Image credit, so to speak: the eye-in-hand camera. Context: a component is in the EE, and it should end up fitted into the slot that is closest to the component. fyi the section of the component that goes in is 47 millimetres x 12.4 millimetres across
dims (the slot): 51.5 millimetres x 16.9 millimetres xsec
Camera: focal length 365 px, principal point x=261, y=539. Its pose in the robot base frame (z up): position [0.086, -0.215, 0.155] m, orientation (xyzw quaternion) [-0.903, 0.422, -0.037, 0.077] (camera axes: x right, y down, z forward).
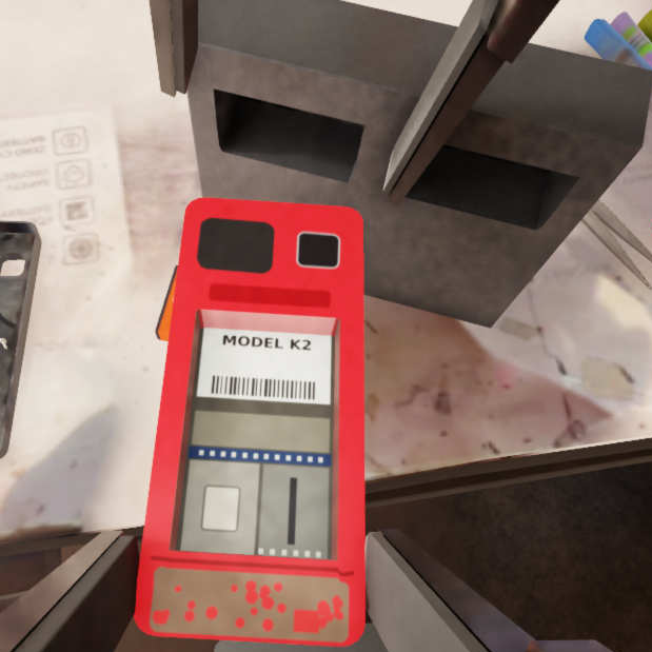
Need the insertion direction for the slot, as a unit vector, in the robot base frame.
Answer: [0.92, 0.39, 0.00]

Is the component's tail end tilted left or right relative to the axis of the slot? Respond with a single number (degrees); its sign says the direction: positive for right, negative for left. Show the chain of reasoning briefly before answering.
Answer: Leading end at x=274, y=226
50 mm back along its center line: x=264, y=382
If it were straight, that would be at x=219, y=380
The difference has a component of 41.6 px right
At about 3.98 px/mm, that's 41.6 / 3.98 = 10.5 mm
Its tail end leans asin(10.5 / 50) = 12° that way, so its leading end points left
Answer: 12

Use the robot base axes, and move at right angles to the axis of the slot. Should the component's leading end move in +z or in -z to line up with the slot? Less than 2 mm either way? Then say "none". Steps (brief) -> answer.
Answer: Move right ≈ -5.5 mm, along [0.37, -0.87, -0.32]
Move away from the camera ≈ 18.3 mm, along [-0.13, 0.30, -0.95]
z: -5.5 × -0.32 + 18.3 × -0.95 = -15.6 mm
Answer: -z

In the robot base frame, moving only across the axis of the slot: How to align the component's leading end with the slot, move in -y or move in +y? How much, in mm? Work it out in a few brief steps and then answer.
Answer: Move right ≈ -5.5 mm, along [0.37, -0.87, -0.32]
Move away from the camera ≈ 18.3 mm, along [-0.13, 0.30, -0.95]
y: -5.5 × -0.87 + 18.3 × 0.3 = 10.3 mm
Answer: 10.3 mm +y

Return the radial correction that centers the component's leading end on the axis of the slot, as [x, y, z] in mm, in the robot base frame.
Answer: [-4.3, 10.3, -15.5]

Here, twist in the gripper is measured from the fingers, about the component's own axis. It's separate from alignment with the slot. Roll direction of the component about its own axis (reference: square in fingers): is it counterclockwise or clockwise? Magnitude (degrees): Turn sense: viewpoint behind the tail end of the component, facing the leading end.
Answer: 0°

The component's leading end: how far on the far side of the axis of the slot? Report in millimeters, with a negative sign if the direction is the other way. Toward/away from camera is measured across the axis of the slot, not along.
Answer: -18.3

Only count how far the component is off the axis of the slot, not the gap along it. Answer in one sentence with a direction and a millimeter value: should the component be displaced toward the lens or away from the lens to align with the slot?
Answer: It should be displaced 18.3 mm away from the lens.

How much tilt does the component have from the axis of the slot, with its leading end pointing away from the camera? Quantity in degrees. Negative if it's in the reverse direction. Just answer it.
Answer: 7

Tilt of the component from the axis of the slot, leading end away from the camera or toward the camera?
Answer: Away
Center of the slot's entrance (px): x=286, y=139
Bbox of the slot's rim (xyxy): [213, 88, 364, 184]
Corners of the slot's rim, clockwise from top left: x=213, y=88, x=364, y=125, x=351, y=184, x=219, y=150
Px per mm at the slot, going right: 3.1
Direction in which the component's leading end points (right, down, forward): [0.06, -0.97, 0.22]
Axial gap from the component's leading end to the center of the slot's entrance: 54.2 mm
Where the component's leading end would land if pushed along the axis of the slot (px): x=324, y=84
